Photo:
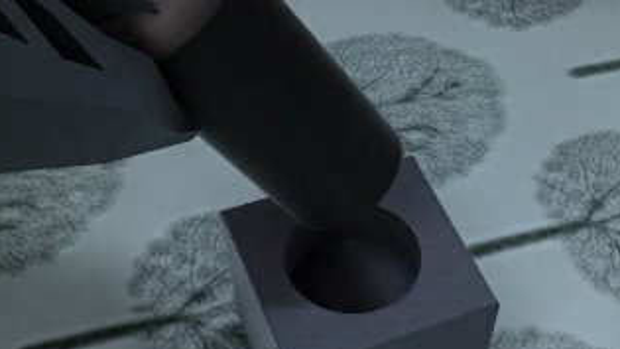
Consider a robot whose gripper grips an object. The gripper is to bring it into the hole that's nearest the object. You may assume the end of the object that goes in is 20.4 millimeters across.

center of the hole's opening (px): [353, 255]
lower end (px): [344, 172]
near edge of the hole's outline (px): [352, 313]
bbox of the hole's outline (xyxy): [283, 202, 421, 313]
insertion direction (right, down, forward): [-0.10, 0.56, 0.82]
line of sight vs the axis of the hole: 36°
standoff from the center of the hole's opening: 13.6 mm
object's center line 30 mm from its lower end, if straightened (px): [345, 14]
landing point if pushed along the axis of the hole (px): [344, 227]
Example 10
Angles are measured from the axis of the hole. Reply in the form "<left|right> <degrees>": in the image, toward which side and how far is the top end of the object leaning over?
left 33
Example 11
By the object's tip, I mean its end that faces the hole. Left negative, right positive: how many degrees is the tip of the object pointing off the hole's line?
33°
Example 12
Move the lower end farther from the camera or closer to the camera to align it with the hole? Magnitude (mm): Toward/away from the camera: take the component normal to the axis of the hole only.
closer, 5.7 mm
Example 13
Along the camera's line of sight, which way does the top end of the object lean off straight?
Toward the camera
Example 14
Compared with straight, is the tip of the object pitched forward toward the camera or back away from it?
The tip is pitched back away from the camera.
